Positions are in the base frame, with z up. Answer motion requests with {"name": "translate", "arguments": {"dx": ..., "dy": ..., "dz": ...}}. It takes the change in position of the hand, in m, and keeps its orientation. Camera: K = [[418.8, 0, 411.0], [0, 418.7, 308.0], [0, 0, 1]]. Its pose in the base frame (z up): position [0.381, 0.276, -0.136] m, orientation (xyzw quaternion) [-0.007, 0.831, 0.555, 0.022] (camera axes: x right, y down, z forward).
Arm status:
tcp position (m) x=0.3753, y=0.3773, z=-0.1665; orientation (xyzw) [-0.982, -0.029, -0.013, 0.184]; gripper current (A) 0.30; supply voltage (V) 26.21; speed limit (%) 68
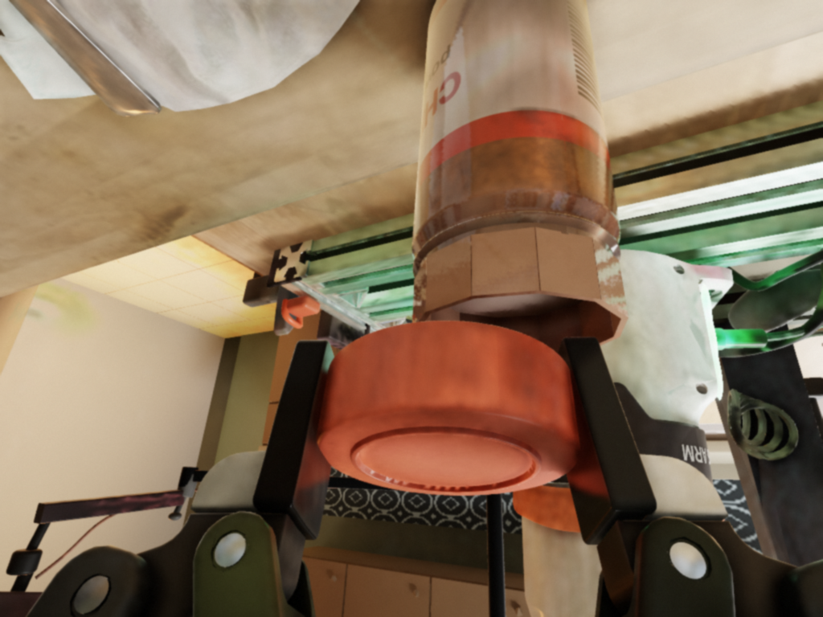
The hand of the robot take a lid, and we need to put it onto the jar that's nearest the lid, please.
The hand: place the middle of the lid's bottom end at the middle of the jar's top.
{"name": "translate", "arguments": {"dx": -0.0164, "dy": -0.0022, "dz": -0.0139}}
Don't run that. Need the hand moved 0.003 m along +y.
{"name": "translate", "arguments": {"dx": 0.0000, "dy": 0.0030, "dz": 0.0000}}
